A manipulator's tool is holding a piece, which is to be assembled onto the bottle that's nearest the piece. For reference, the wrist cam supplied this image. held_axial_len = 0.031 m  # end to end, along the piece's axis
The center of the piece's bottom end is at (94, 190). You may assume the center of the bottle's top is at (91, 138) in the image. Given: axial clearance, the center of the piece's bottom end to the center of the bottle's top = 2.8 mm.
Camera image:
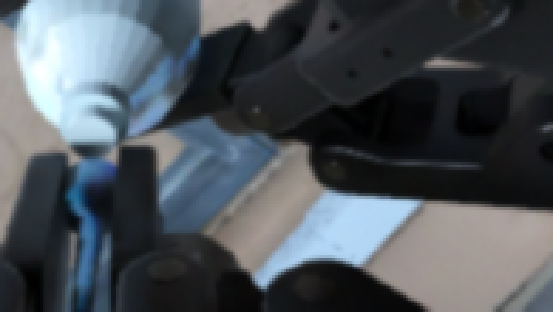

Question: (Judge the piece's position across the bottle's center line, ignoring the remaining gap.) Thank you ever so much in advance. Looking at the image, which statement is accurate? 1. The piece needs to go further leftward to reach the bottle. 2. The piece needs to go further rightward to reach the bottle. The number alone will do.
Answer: 1
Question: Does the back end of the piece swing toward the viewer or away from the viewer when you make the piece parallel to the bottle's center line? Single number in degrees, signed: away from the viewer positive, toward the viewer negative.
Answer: 4.3
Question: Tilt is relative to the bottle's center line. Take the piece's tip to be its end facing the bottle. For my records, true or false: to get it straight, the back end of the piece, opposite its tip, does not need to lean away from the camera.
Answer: False
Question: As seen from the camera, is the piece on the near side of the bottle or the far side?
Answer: far
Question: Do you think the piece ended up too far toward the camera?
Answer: No
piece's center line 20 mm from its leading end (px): (84, 263)
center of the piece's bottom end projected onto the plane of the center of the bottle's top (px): (95, 180)
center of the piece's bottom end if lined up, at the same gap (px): (90, 147)
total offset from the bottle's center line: 9 mm
